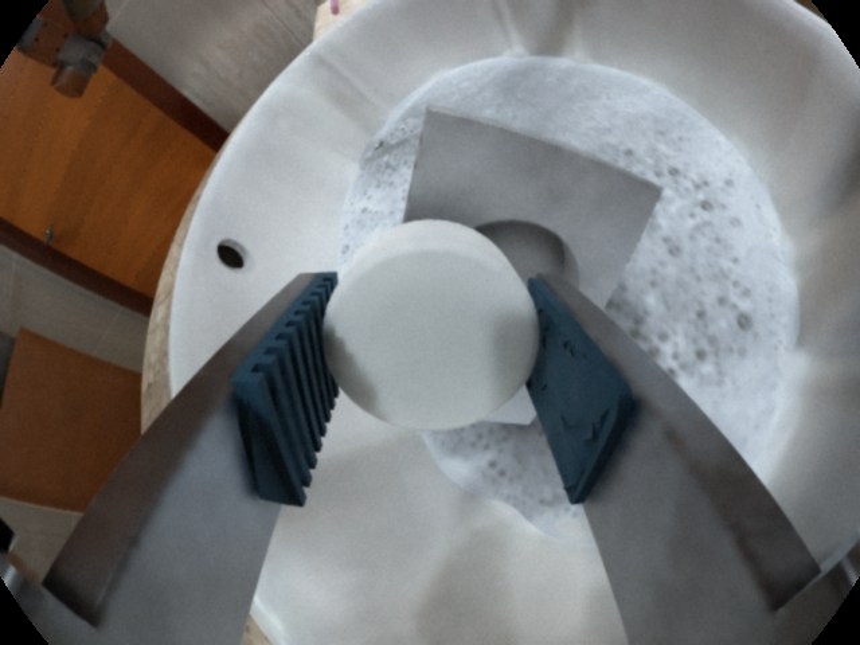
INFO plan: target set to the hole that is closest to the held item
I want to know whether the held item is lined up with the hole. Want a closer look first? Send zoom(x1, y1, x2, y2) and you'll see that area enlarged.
zoom(200, 20, 690, 510)
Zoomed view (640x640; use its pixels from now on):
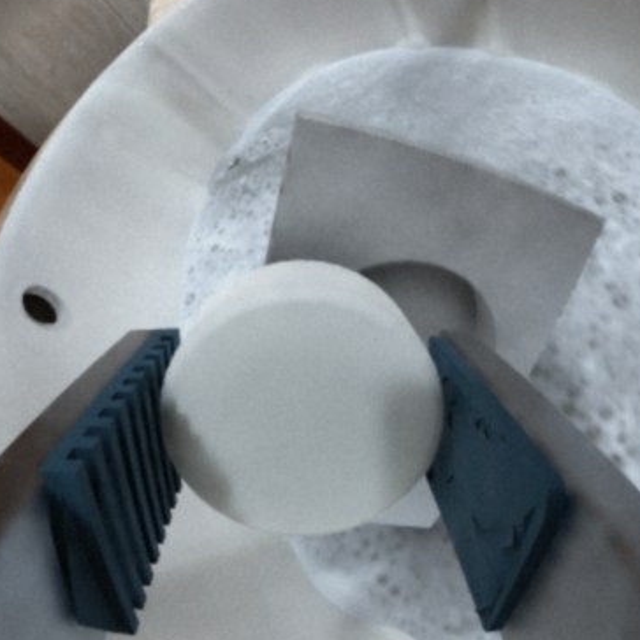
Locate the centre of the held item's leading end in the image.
(302, 374)
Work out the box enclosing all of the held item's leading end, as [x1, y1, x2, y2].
[188, 259, 416, 469]
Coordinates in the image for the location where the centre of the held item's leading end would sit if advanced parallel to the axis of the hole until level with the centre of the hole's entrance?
(302, 342)
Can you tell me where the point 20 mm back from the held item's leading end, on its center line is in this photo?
(302, 431)
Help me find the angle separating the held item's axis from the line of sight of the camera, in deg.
22.8°
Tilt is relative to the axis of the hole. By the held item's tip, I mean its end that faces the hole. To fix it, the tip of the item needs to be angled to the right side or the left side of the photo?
It needs to be angled to the right side.
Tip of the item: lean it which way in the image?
Right
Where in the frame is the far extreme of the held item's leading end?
(323, 468)
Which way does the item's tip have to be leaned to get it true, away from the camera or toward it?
Toward
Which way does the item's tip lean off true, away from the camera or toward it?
Away
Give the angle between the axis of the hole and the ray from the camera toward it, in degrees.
35.1°
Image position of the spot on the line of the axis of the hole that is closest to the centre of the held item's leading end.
(409, 388)
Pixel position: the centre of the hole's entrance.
(399, 356)
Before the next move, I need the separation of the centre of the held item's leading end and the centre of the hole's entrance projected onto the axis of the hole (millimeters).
11 mm
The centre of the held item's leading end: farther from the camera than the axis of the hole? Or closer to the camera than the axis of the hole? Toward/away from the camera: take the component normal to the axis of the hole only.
closer
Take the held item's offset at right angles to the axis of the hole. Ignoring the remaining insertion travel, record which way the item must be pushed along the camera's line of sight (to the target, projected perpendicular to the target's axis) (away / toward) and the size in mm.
Away, 7 mm
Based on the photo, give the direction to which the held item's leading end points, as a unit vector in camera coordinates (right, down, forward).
[0.00, -0.43, 0.90]
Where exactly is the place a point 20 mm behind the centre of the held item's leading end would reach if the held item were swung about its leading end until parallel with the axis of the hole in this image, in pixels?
(302, 456)
